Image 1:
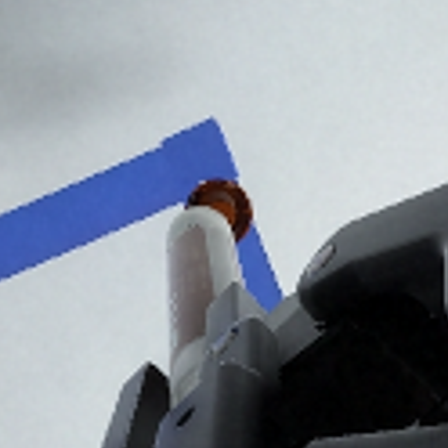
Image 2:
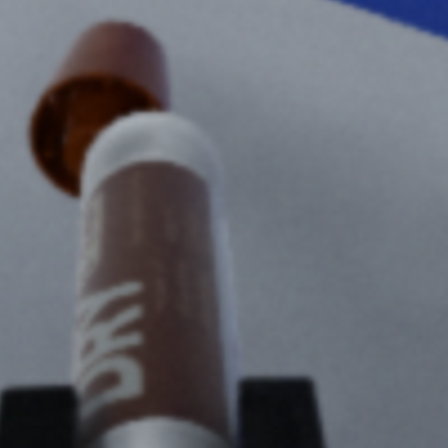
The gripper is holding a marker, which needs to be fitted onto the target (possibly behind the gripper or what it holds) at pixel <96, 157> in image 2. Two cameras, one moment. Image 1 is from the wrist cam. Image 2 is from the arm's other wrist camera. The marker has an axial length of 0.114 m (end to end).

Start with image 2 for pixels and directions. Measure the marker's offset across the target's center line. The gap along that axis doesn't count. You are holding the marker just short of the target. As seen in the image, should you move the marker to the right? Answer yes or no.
No

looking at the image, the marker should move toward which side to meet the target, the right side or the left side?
the left side

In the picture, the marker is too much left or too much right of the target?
Too much right

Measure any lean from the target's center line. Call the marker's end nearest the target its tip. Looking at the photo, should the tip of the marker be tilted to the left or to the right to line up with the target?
To the right.

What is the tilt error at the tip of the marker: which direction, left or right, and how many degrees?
Left, 4°

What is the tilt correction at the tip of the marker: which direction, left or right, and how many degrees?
Right, 4°

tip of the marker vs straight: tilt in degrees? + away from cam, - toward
+7°
